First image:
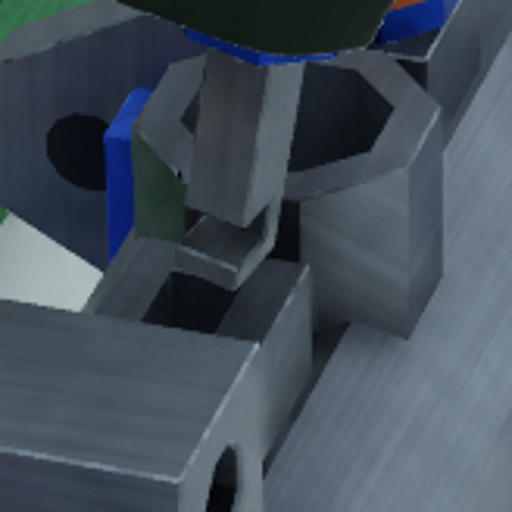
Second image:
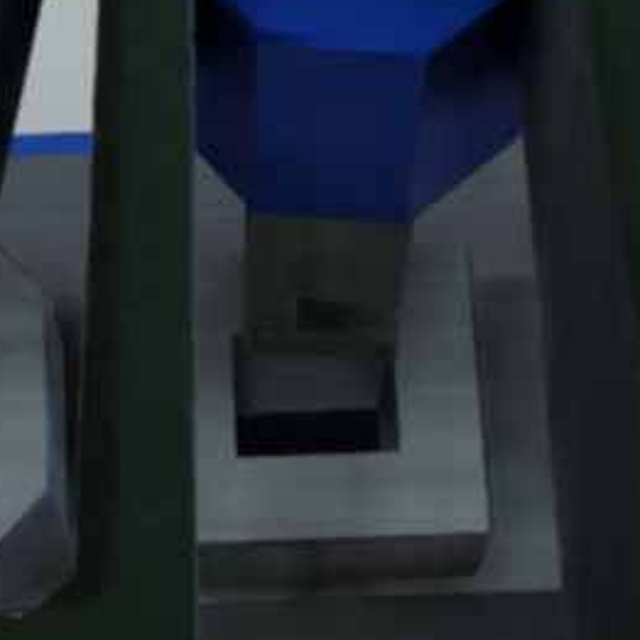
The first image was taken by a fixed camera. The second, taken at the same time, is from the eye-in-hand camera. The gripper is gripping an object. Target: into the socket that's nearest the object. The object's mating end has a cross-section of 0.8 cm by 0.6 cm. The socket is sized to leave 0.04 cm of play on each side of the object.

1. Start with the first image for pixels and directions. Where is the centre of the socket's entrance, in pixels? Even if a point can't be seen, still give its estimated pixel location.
(191,304)
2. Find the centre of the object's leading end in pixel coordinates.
(223,257)
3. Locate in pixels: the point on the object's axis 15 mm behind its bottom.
(246,118)
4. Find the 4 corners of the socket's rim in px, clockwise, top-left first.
(170,270), (244,283), (212,338), (137,325)
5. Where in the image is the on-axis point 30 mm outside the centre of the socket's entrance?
(182,8)
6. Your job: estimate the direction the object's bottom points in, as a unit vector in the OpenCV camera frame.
[-0.13, 0.80, 0.59]
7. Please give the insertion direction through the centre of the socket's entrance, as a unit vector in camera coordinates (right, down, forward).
[0.02, 0.84, 0.54]
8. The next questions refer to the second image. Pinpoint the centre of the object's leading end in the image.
(322,304)
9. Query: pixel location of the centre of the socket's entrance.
(314,391)
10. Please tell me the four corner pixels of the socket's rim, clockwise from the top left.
(229,332), (392,326), (401,452), (236,458)
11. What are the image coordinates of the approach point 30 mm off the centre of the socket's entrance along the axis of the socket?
(330,235)
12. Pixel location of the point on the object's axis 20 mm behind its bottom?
(336,126)
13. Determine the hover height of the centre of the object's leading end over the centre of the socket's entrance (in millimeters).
5.8
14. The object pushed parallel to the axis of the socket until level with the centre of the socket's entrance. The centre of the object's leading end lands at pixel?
(319,331)
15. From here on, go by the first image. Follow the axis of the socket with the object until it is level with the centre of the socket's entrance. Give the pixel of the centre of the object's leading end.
(225,313)
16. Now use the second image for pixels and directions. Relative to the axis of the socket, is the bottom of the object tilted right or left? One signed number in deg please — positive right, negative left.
-0.7
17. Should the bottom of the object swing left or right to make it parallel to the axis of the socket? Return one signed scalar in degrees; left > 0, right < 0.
-0.7
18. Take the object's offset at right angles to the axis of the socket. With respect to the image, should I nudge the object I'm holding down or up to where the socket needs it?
down
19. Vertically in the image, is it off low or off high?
High
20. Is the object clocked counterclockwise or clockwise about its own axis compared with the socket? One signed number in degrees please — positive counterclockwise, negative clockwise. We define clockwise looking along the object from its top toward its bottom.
-7.7
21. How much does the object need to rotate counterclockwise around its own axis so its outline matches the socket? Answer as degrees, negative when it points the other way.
7.7
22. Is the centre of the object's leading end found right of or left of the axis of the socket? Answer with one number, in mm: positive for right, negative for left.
0.4
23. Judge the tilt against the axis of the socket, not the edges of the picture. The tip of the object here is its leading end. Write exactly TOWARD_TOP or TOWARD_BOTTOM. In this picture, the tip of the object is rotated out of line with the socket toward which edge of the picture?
TOWARD_BOTTOM
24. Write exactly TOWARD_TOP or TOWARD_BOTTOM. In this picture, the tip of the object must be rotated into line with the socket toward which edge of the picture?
TOWARD_TOP
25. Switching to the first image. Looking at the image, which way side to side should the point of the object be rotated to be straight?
Right
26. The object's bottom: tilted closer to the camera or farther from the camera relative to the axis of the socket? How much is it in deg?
4.0° farther
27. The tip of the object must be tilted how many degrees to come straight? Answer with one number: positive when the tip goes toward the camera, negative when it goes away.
+4.0°
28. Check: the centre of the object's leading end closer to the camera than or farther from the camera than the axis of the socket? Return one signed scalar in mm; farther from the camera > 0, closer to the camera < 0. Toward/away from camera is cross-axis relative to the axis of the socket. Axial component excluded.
-1.5
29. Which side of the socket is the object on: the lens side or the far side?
the lens side
